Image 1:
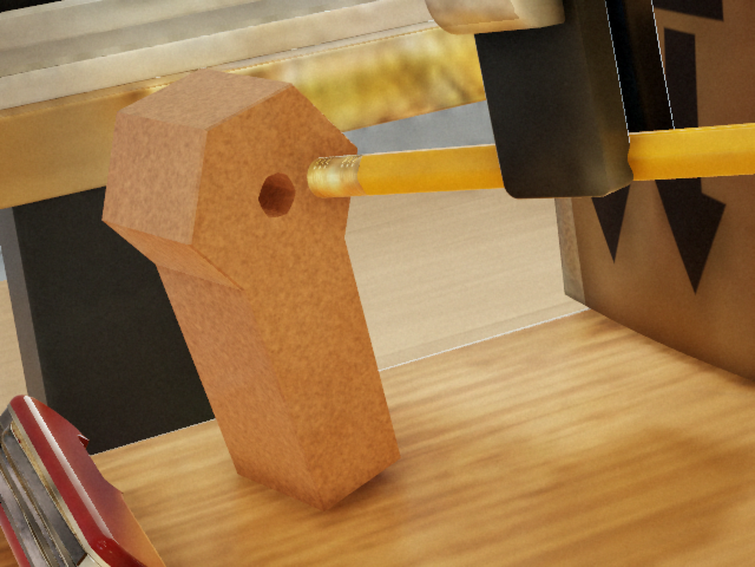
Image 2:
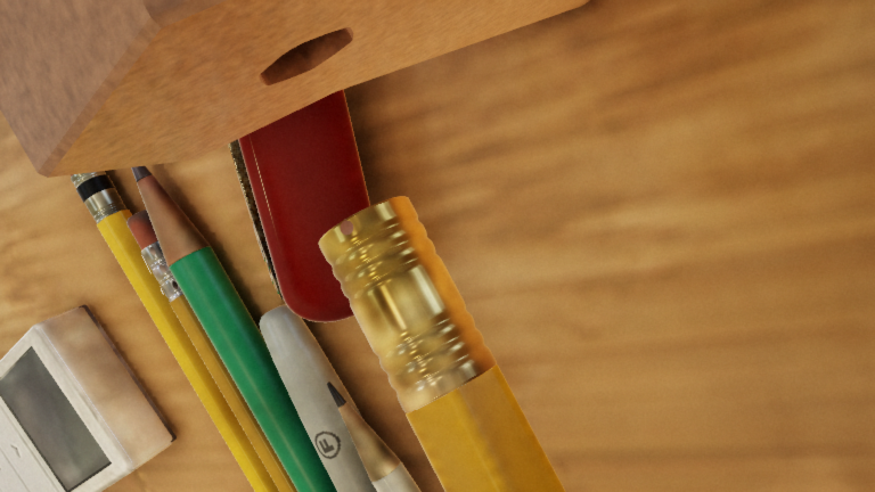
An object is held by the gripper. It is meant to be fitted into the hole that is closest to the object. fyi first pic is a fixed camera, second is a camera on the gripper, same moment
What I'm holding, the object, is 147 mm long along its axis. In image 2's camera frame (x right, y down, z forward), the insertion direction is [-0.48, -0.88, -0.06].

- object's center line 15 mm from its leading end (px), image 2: (462, 408)
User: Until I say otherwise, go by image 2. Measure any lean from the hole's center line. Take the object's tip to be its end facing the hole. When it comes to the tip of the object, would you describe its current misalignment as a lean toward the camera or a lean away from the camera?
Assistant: Away
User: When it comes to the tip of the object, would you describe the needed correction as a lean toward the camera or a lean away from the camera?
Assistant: Toward
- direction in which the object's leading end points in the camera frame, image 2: [-0.47, -0.87, 0.12]
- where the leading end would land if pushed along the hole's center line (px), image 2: (272, 57)
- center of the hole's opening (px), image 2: (307, 57)
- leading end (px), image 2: (362, 220)
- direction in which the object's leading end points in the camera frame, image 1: [-0.69, 0.00, 0.73]
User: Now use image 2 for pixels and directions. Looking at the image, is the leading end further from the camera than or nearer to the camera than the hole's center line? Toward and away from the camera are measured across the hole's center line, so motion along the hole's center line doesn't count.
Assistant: nearer
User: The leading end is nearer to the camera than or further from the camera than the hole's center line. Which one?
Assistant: nearer
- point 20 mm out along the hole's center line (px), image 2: (431, 283)
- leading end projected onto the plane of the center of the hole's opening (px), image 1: (278, 167)
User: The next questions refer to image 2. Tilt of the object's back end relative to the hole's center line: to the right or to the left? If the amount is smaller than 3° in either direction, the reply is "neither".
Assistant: neither
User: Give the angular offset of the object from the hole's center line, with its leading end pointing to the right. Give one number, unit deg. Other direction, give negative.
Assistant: 0.9
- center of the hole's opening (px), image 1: (277, 195)
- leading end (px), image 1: (322, 176)
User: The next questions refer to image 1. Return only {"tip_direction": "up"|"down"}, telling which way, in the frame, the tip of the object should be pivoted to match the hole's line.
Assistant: {"tip_direction": "up"}
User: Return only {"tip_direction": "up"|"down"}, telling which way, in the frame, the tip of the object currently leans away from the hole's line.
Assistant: {"tip_direction": "down"}
